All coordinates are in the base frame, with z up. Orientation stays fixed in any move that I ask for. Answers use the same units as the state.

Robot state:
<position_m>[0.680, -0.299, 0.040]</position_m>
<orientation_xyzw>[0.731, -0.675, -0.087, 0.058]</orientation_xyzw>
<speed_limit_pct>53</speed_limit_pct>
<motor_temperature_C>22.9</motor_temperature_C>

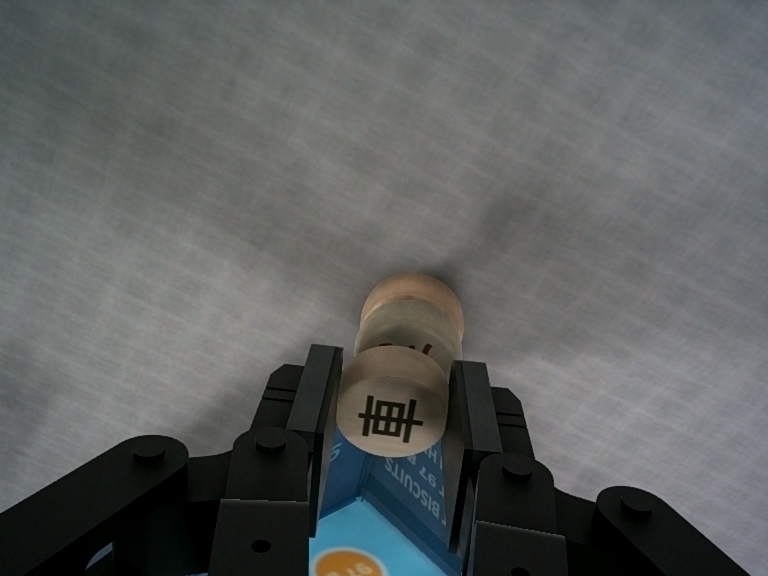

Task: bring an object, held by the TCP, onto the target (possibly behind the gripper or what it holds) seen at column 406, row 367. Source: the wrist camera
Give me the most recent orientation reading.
[0.731, -0.675, -0.087, 0.058]
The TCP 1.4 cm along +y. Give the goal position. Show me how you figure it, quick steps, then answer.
Now at [0.680, -0.299, 0.040]
Move by [0.000, 0.014, 0.000]
x: 0.680 + 0.000 = 0.680
y: -0.299 + 0.014 = -0.285
z: 0.040 + 0.000 = 0.040
Answer: [0.680, -0.285, 0.040]
